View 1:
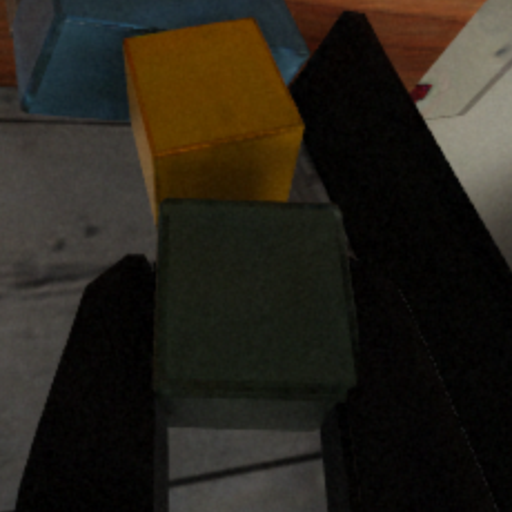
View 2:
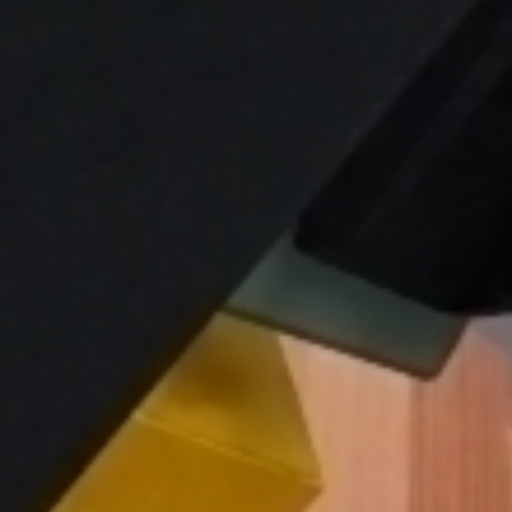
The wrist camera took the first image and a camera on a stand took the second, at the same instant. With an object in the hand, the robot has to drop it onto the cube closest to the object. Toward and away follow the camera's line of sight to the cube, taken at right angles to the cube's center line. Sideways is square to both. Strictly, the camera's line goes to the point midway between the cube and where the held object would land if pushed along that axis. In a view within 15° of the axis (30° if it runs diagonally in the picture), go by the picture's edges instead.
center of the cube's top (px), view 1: (227, 184)
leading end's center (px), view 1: (239, 233)
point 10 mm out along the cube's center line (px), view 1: (243, 231)
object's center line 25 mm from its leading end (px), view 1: (245, 389)
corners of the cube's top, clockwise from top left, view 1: (151, 156), (307, 125), (289, 207), (156, 236)
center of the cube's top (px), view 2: (206, 360)
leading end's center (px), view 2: (275, 289)
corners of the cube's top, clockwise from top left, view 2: (83, 235), (278, 320), (334, 489), (122, 407)
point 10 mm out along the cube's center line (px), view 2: (260, 298)
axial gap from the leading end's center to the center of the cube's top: 11.1 mm
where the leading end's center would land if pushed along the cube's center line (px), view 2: (215, 358)
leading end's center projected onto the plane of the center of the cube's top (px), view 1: (221, 181)
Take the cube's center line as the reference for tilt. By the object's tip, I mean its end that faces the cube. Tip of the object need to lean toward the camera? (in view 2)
No
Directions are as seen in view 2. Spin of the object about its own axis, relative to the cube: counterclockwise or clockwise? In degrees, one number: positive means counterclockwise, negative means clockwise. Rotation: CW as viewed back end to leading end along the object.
-3
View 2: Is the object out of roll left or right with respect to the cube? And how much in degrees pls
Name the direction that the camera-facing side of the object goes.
left, 3°
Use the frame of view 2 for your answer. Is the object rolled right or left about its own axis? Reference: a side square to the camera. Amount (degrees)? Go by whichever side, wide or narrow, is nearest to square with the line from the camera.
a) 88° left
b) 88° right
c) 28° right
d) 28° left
c
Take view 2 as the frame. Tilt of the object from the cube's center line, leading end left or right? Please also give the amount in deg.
right, 13°
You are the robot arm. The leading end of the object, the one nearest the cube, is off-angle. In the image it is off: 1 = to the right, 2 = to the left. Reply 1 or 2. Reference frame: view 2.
1
